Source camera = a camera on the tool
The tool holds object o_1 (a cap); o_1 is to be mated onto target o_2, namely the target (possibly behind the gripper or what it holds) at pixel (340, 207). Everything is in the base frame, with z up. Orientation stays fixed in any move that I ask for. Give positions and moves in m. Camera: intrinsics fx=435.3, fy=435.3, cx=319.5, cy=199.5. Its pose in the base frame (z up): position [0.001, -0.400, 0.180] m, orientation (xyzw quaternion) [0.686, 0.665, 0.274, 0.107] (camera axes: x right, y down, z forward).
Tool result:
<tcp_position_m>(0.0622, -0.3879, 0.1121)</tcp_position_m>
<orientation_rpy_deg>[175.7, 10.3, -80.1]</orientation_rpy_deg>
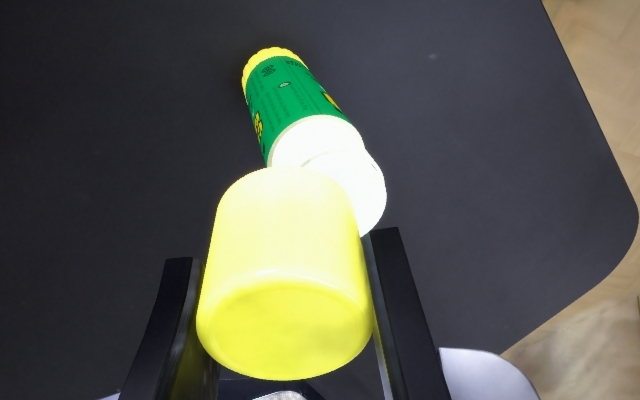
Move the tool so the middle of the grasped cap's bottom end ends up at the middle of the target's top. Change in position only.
(0.0024, 0.0148, -0.0080)

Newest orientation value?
[175.7, 10.3, -80.1]
